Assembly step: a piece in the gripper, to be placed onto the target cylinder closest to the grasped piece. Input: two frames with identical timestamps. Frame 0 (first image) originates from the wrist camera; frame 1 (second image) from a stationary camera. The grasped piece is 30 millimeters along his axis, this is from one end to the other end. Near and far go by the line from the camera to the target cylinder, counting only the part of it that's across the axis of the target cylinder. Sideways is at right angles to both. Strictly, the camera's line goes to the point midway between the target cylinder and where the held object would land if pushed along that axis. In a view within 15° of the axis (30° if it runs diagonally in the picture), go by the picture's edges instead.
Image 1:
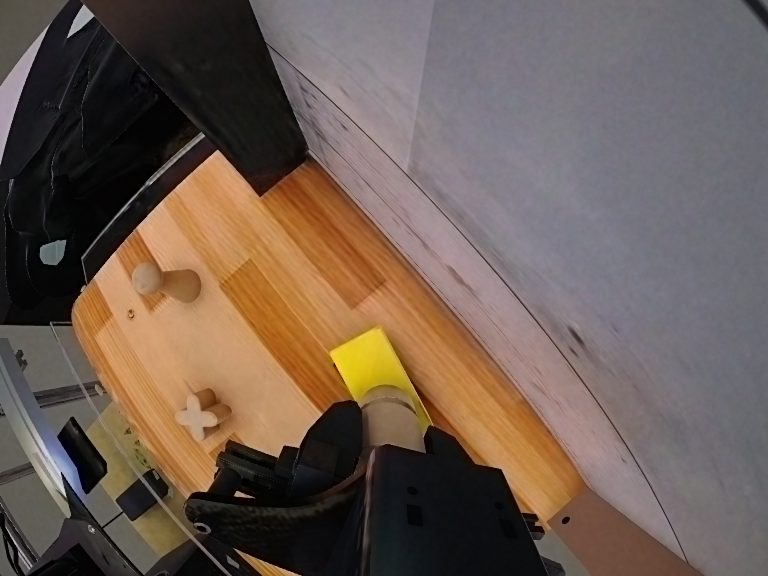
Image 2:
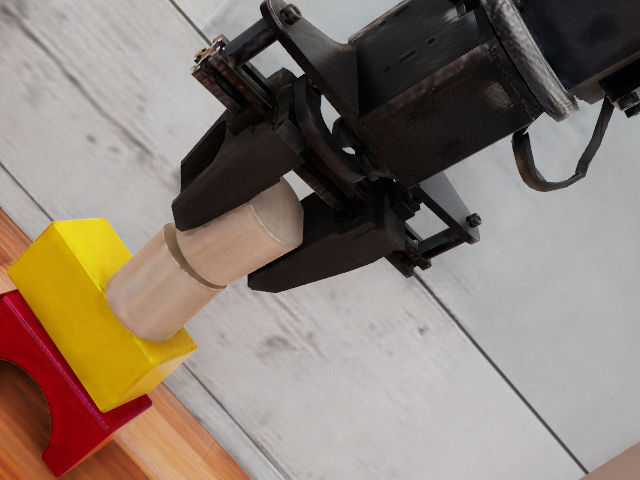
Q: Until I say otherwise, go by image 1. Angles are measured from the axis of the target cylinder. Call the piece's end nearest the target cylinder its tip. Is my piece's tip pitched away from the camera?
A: No.
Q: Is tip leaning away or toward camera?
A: toward
